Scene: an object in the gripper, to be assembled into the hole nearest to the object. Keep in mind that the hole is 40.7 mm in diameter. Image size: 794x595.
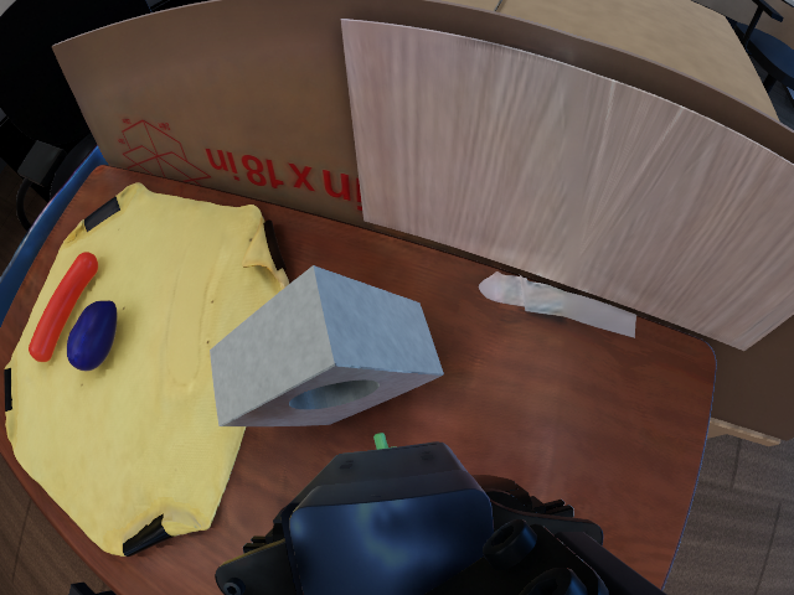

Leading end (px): (378, 434)
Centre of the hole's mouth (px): (334, 396)
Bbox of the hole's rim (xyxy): [289, 380, 379, 409]
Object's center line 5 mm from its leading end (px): (381, 446)
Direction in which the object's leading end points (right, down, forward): [-0.27, -0.81, 0.52]
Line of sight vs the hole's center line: 76°
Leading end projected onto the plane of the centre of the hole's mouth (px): (363, 379)

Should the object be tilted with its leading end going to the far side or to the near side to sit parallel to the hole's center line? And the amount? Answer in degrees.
6° to the near side

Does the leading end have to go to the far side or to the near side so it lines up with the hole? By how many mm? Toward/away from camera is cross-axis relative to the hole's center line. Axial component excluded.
Can't tell exactly from this view: probably between 15.0 mm to the far side and 25.0 mm to the far side. I'd look again from closer, or from another side.
